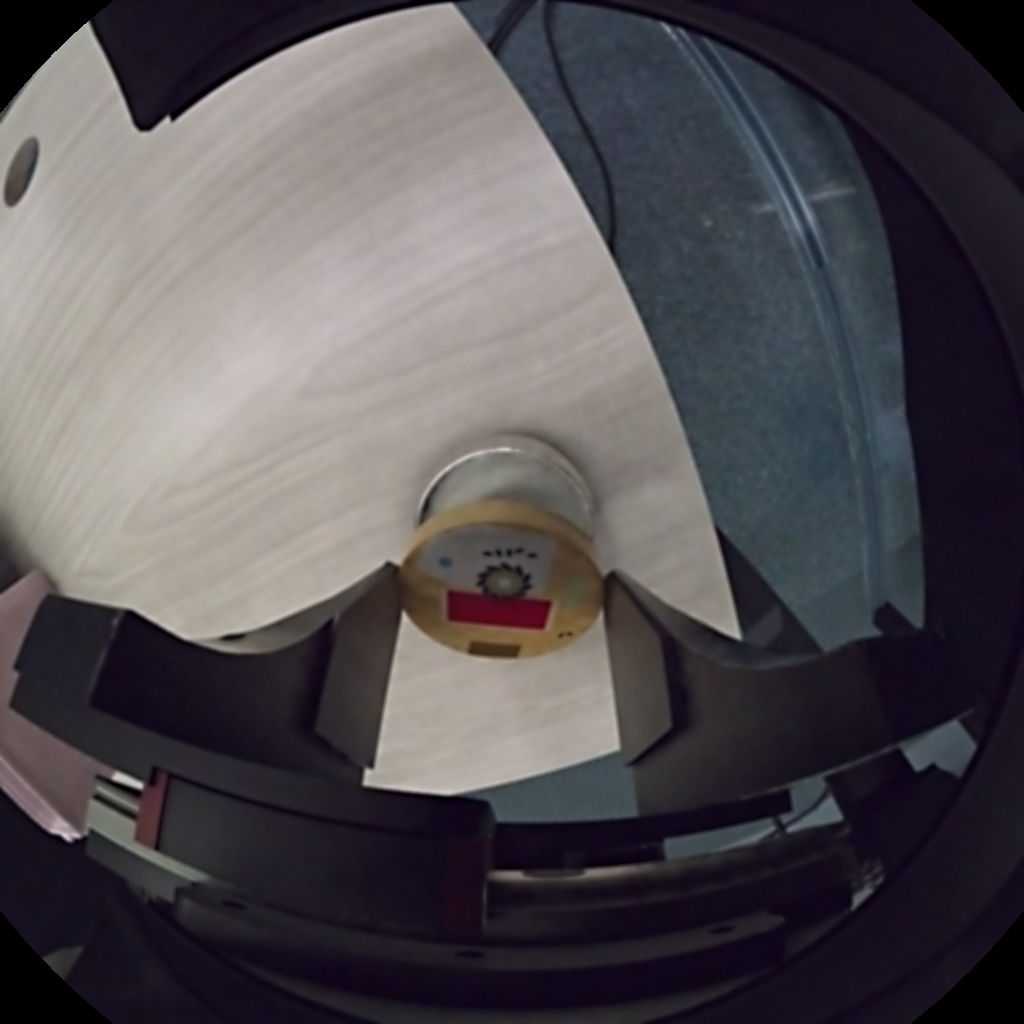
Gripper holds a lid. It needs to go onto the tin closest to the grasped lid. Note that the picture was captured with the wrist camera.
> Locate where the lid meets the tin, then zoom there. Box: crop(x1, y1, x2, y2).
crop(320, 420, 700, 800)
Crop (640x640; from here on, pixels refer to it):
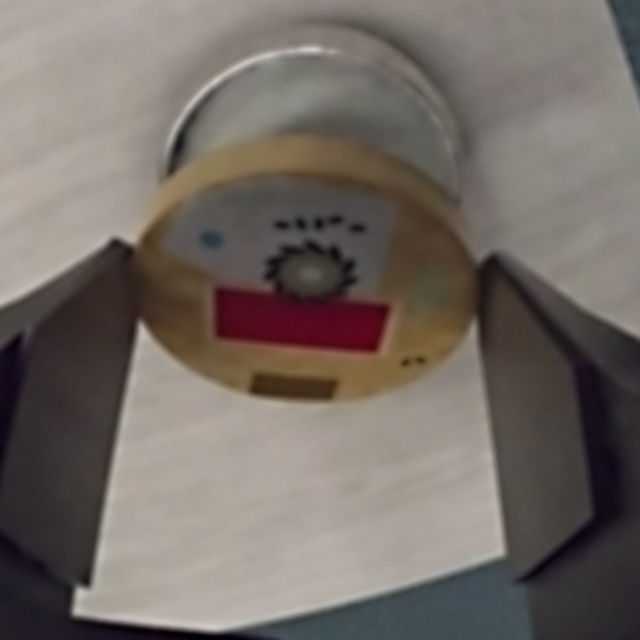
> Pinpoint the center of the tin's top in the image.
x=309, y=194
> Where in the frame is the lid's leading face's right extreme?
x=474, y=280
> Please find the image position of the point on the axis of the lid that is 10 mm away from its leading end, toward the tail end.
x=302, y=310
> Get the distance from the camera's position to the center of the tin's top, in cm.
16.3 cm
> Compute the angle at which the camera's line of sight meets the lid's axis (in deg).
47 degrees
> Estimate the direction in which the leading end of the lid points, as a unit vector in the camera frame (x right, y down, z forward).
[0.03, -0.61, 0.79]
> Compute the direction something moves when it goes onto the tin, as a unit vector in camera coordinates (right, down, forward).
[0.00, -0.40, 0.92]
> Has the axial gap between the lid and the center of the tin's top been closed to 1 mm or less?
no
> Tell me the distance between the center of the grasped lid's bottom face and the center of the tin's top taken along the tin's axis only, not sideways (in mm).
16.2 mm
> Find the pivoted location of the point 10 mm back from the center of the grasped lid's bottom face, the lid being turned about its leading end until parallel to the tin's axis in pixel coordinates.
x=304, y=300
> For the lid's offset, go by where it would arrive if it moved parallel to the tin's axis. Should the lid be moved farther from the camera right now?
No
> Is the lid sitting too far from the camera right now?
Yes
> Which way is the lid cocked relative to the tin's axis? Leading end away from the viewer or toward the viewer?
toward
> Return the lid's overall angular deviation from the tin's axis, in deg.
14 degrees
